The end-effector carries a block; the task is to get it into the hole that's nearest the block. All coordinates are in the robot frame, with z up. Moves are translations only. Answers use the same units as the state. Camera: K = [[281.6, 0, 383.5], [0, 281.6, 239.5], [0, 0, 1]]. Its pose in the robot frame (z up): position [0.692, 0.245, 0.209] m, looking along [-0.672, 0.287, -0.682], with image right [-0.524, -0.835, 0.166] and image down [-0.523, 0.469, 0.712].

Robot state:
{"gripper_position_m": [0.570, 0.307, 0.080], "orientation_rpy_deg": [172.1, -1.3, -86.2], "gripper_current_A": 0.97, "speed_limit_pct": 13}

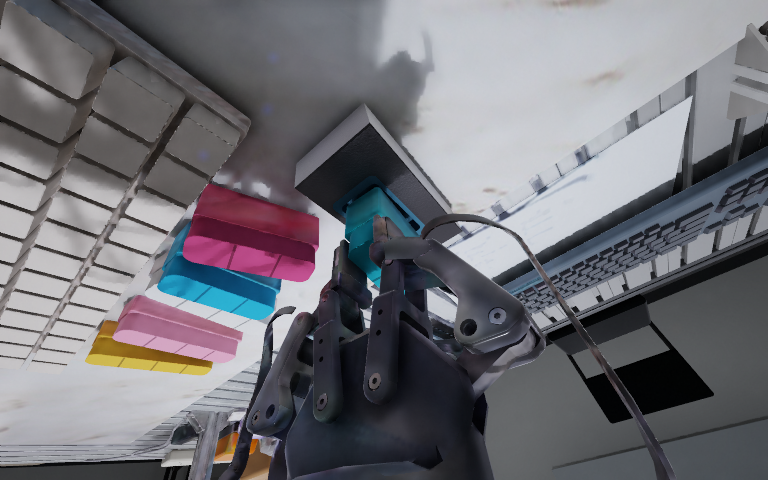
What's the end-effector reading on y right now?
0.307
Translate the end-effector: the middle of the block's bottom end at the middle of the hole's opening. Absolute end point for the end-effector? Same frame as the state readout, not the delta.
[0.570, 0.308, 0.073]
